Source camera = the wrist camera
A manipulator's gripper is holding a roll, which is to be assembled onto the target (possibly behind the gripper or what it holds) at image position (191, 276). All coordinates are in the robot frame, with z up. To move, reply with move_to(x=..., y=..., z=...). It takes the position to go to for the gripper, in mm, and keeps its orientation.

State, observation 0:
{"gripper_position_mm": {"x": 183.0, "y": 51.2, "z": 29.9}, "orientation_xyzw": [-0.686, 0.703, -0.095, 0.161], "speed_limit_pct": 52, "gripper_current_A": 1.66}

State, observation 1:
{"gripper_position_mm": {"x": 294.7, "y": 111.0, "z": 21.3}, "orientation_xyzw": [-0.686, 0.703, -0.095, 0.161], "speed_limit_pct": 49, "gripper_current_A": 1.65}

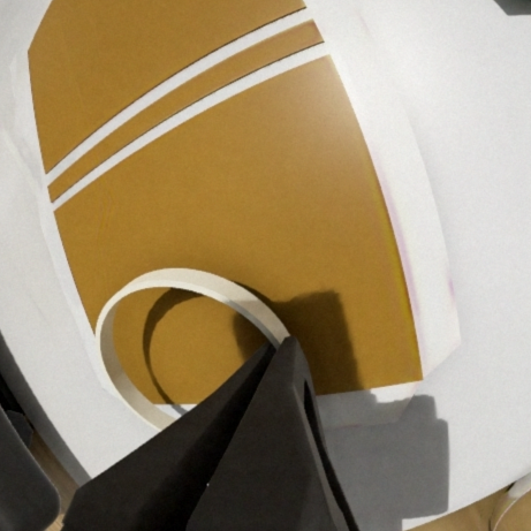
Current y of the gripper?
111.0 mm
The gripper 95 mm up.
move_to(x=294.7, y=111.0, z=116.3)
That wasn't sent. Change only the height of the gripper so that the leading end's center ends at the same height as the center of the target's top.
move_to(x=294.7, y=111.0, z=7.8)
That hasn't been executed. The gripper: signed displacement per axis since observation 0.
{"x": 111.7, "y": 59.8, "z": -8.6}
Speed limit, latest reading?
49%
